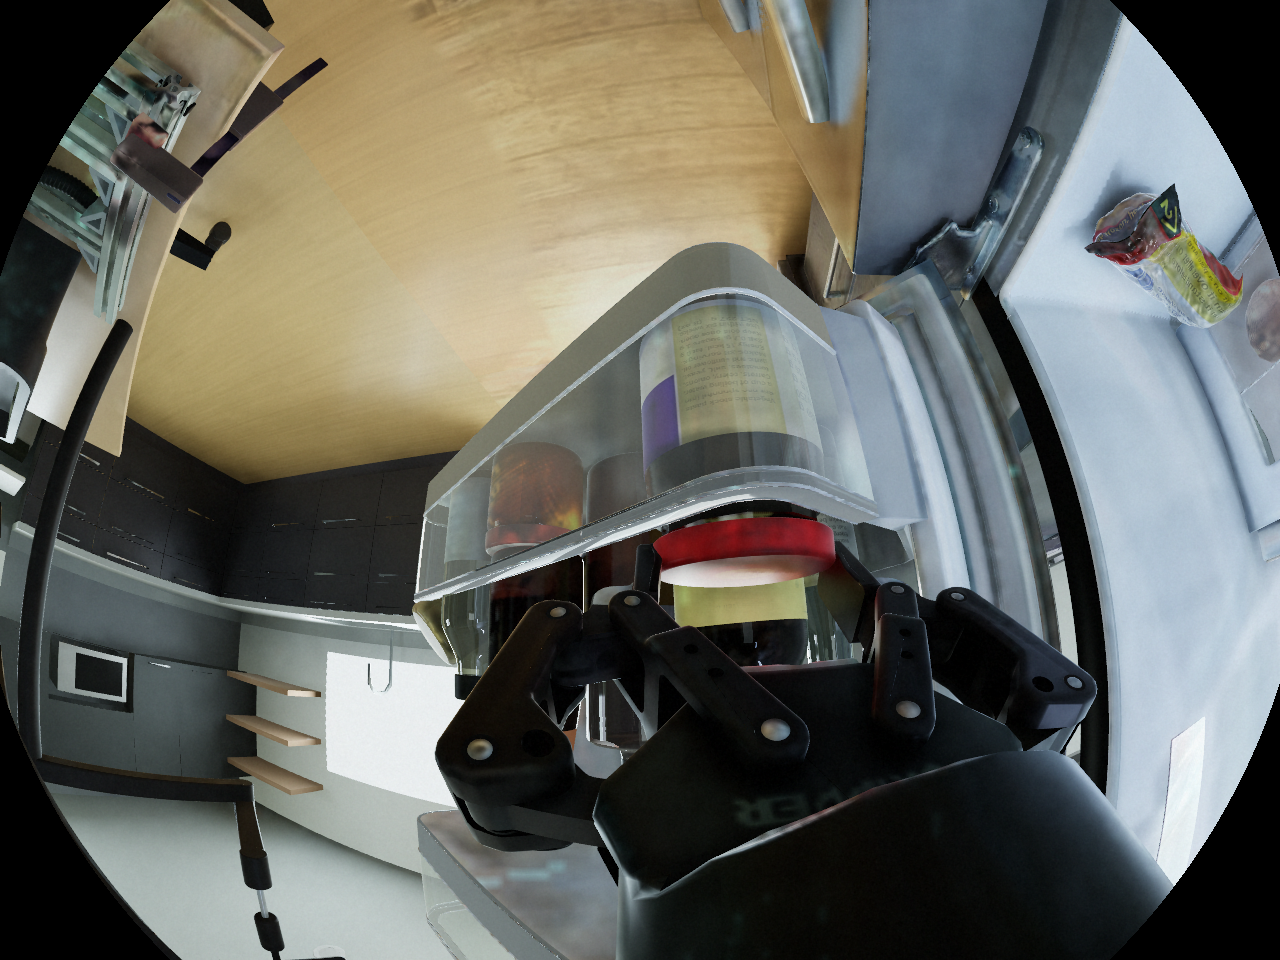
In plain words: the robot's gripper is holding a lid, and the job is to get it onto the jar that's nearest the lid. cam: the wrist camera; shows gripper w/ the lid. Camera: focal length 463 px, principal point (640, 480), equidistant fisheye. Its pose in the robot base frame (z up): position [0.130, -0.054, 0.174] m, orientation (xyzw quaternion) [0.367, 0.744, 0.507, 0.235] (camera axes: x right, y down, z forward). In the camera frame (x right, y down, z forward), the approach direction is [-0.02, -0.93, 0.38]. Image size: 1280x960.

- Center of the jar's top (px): (741, 537)
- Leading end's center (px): (742, 543)
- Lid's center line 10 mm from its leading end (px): (744, 571)
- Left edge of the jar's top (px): (663, 544)
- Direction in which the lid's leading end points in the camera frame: [-0.01, -0.93, 0.37]
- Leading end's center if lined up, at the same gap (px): (742, 545)
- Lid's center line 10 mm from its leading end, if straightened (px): (745, 571)
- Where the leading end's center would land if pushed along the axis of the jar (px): (742, 534)

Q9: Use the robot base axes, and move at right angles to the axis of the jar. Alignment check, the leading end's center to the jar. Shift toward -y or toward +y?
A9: +y

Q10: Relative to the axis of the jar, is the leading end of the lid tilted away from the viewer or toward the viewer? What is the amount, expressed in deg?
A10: 0°

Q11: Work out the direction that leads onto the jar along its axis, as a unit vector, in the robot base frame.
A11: [0.00, 0.00, -1.00]

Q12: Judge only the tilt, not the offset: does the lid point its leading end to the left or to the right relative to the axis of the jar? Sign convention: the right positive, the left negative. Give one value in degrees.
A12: 1

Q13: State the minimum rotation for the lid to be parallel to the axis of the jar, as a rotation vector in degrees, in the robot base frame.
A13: [0, -1, 0]

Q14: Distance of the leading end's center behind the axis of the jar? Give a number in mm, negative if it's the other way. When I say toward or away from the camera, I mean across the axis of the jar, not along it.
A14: -3.5

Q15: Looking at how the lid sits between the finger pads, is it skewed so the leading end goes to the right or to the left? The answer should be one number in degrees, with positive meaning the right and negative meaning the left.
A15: 0
